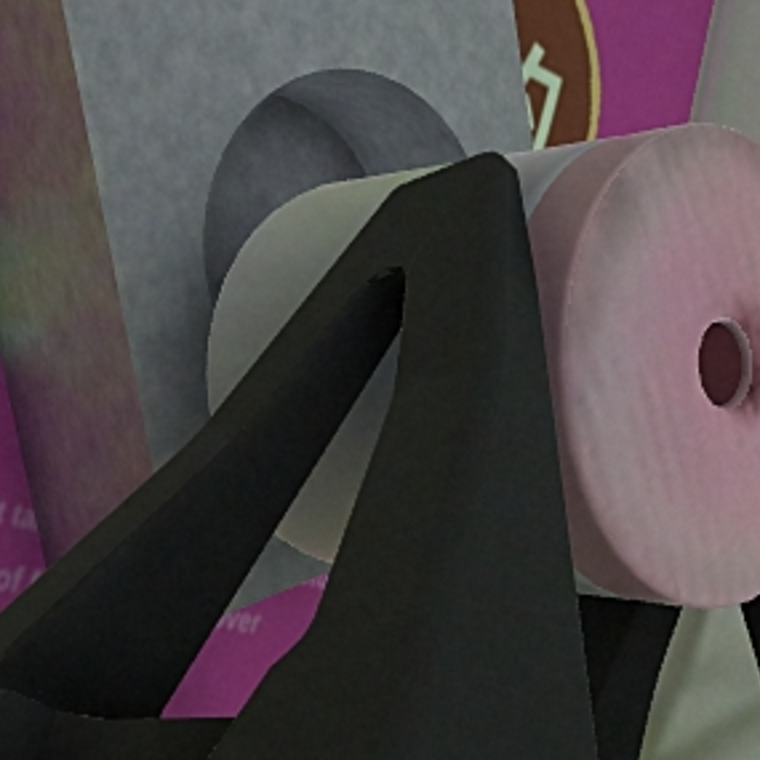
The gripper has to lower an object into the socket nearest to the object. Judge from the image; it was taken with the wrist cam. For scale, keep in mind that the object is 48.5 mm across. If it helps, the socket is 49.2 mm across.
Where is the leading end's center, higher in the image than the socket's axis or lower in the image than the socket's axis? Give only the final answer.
lower
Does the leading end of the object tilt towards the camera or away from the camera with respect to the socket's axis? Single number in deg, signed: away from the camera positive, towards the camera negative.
-2.5
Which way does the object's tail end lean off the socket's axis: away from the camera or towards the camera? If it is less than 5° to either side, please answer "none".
none
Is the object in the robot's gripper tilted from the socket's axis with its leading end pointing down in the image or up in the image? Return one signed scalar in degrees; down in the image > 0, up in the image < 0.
3.5
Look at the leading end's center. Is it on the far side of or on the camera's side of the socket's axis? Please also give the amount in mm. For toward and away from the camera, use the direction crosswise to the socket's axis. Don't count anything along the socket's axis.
8.7 mm to the camera's side
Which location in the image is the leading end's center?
(362, 372)
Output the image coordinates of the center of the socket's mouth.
(358, 247)
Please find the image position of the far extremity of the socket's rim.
(488, 253)
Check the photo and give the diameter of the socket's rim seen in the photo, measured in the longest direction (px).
355
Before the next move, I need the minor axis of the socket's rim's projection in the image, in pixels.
284
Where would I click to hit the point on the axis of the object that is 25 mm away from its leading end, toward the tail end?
(502, 369)
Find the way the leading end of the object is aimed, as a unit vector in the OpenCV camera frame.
[-0.66, 0.04, 0.75]
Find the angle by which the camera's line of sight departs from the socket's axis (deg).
36.9
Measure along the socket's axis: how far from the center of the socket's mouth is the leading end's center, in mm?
12.8 mm
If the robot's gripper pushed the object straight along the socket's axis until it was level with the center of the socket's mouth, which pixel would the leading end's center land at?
(305, 368)
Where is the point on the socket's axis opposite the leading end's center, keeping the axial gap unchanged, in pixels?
(416, 244)
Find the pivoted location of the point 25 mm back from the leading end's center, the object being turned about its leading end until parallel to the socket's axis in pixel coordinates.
(495, 382)
